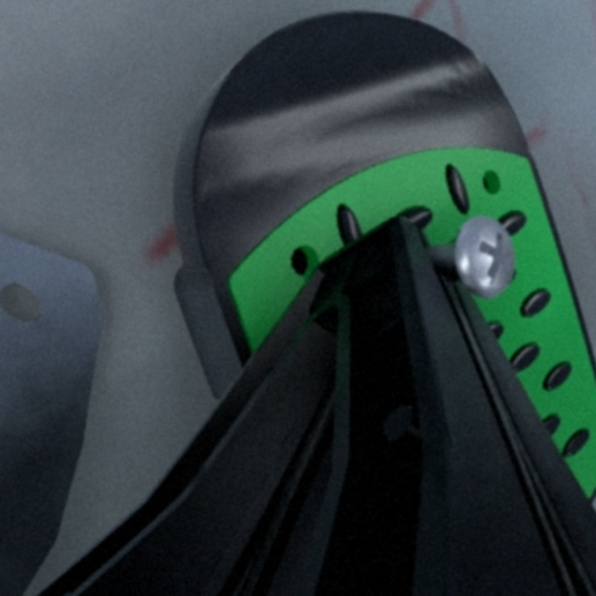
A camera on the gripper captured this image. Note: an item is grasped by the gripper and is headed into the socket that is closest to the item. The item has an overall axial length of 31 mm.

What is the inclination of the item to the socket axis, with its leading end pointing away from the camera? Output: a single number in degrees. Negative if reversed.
-3

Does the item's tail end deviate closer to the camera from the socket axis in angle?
no

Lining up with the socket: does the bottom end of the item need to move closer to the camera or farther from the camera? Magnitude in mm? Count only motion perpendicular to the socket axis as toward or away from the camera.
0.3 mm closer

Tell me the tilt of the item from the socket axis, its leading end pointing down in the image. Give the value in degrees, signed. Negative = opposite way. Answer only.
1

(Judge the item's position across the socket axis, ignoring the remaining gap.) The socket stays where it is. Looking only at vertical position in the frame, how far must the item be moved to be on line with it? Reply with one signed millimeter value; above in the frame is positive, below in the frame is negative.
+2.6 mm

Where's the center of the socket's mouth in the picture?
(305, 261)

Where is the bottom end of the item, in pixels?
(316, 279)

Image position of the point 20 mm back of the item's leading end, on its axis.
(418, 267)

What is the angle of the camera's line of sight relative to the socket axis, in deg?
28

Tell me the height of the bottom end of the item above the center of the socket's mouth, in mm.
2.1

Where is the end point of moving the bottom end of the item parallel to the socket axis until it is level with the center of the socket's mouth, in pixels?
(308, 279)
